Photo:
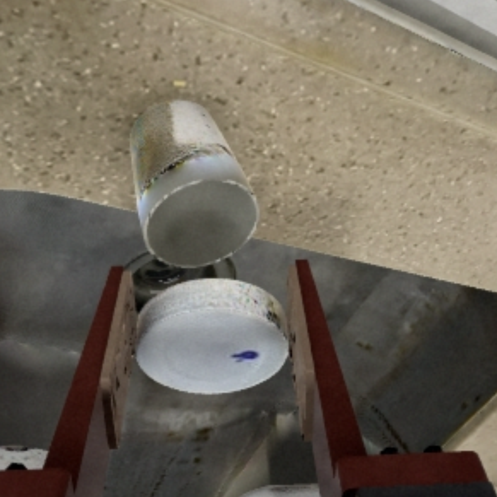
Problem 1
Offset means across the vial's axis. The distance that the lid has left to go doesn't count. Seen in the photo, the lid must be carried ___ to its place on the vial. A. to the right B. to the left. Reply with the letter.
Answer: A
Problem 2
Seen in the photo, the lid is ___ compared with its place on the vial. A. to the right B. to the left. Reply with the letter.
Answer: B
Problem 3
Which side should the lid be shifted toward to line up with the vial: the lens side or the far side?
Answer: the lens side
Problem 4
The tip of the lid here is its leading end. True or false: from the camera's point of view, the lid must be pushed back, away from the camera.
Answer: False
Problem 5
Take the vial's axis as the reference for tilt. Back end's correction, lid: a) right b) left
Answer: a
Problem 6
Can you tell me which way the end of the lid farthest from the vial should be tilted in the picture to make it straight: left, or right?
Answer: Right
